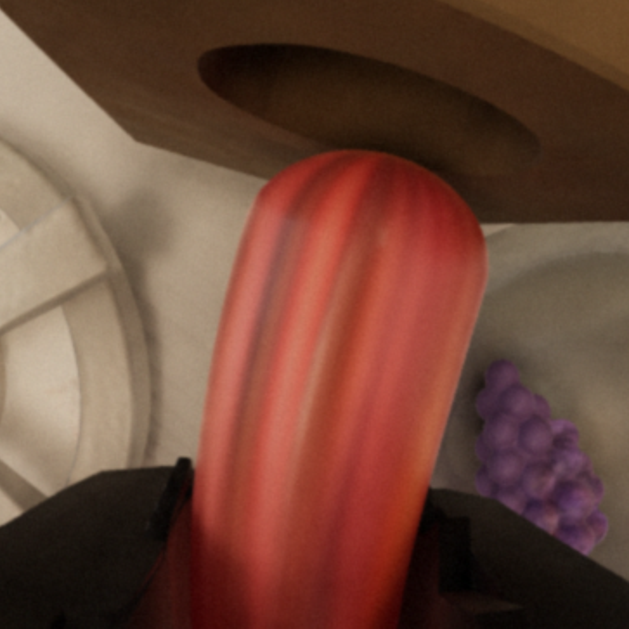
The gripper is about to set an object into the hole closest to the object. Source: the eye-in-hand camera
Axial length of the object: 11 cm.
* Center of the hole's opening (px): (365, 120)
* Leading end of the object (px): (360, 152)
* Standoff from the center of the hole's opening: 1 mm
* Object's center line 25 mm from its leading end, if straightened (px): (296, 378)

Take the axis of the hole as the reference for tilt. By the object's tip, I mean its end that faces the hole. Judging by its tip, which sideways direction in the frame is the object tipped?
Left

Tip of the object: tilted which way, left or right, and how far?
13° to the left

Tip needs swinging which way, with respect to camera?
Away from the camera.

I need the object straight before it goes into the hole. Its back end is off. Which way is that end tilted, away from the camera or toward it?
Away from the camera.

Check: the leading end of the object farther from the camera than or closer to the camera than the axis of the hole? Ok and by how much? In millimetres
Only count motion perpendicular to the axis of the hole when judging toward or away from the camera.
10 mm farther

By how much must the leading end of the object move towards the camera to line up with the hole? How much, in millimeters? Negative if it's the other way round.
10

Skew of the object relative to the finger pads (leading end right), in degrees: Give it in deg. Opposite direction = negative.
-1
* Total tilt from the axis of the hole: 13°
